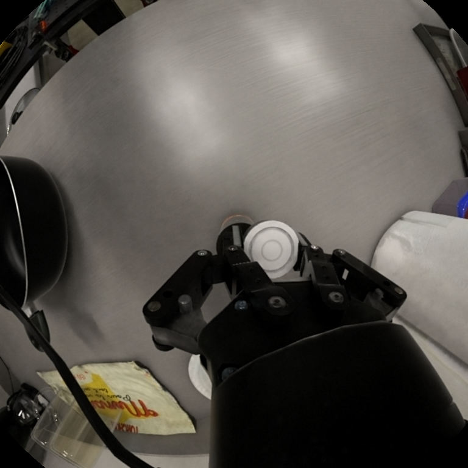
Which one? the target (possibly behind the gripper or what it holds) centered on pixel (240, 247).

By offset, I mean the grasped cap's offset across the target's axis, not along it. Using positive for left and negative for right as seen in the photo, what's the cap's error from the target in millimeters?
-19.2 mm

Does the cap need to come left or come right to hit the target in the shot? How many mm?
Left, 19.2 mm

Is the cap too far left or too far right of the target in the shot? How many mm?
Right, 19.2 mm

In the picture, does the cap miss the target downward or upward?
It misses upward in the picture.
